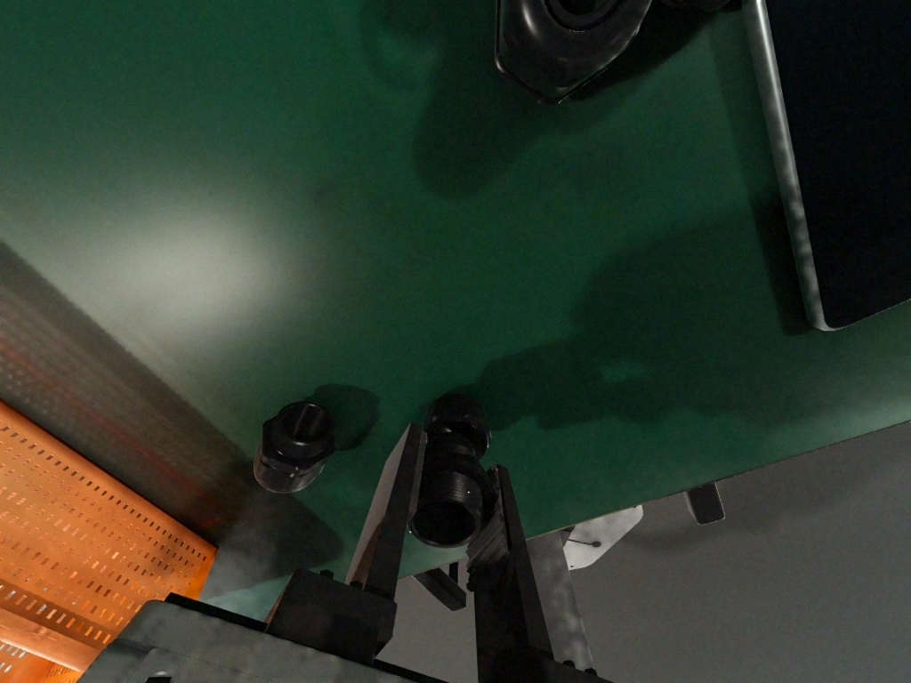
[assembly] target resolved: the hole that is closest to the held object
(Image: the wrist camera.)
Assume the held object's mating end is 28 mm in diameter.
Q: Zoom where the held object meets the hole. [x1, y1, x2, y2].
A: [370, 360, 570, 560]
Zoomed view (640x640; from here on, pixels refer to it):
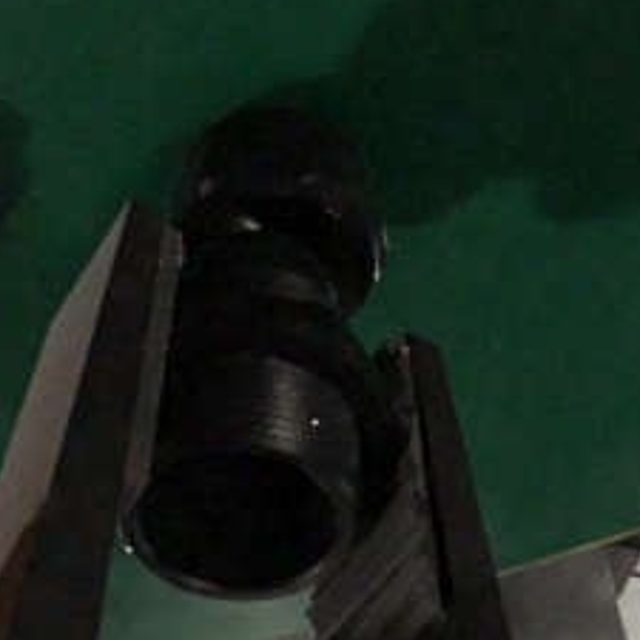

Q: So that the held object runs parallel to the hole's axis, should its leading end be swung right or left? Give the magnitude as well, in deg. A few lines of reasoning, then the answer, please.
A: Leading end at [255, 276]
30 mm back along its center line: [244, 424]
If it were straight, that would be at [244, 432]
The difference has a component of 0.6 px left
At about 6.87 px/mm, that's 0.6 / 6.87 = 0.1 mm
Its tail end leans asin(0.1 / 30) = 0° that way
=> 0 degrees

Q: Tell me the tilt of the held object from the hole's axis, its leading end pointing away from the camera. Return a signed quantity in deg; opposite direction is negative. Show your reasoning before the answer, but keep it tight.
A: If it were straight, the held object would be seen about 46° from end-on
It's seen about 43° from end-on
Its tail end leans 46 - 43 = 3° closer to the camera, so its leading end points farther from the camera
=> 3

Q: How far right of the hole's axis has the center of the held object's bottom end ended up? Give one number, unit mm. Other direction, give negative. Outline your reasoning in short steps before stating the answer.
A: Leading end at [255, 276], hole at [271, 268]
Gap along the axis ≈ 5.3 mm
Pushed straight in, it lands at [256, 253]
Its miss has a component of 16.1 px left
Scale that way ≈ 5.61 px/mm
Offset = 16.1 / 5.61 = 2.9 mm
=> -2.9

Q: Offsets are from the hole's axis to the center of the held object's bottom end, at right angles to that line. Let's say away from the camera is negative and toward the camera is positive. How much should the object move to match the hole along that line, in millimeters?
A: -3.2 mm

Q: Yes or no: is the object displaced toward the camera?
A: Yes
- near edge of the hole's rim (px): [276, 196]
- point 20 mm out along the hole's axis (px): [267, 361]
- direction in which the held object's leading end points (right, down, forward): [0.03, -0.41, 0.91]
